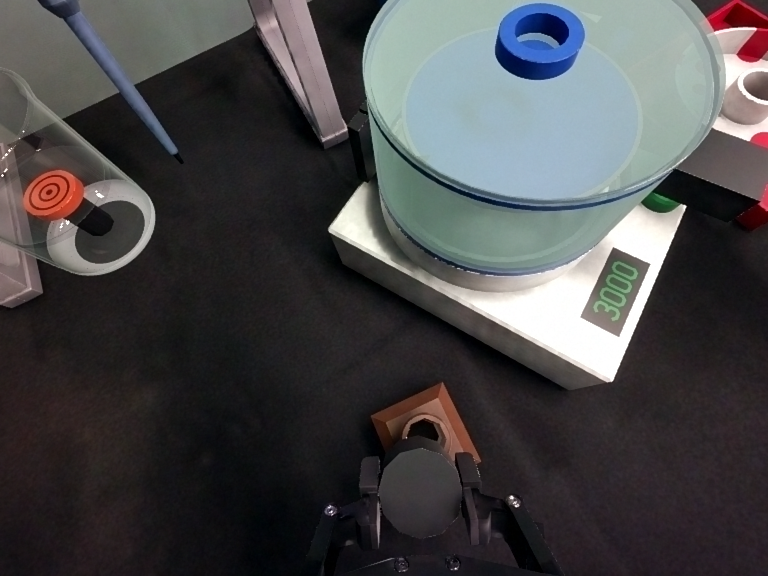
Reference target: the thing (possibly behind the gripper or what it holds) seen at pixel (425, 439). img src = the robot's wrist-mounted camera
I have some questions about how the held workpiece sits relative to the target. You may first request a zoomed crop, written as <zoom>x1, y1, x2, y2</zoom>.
<zoom>290, 366, 500, 576</zoom>
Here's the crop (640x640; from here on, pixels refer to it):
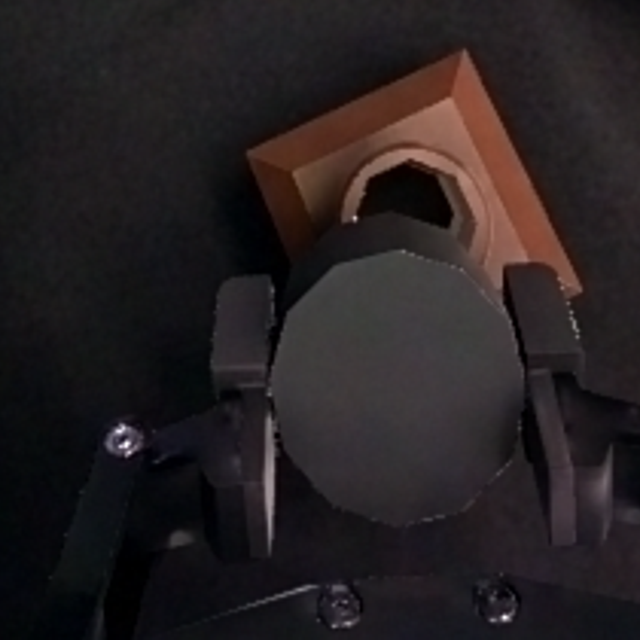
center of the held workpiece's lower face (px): [389, 331]
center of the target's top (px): [414, 225]

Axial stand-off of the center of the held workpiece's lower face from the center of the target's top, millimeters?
Hard to tell when looking along the axis: about 3 to 24 mm. A side view would help.
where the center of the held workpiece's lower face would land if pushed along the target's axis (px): [388, 326]

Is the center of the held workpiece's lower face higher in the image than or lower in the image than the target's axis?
lower

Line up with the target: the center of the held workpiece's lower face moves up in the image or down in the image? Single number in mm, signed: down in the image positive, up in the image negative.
-14.9

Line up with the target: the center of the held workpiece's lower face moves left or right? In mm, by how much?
right, 4.6 mm

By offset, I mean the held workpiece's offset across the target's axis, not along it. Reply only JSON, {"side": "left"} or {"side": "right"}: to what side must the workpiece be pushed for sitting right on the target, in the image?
{"side": "right"}

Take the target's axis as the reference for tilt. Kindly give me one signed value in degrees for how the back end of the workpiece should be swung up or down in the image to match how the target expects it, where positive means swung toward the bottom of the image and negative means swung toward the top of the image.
-11°

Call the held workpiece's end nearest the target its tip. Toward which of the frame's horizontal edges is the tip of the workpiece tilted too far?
Toward the top edge
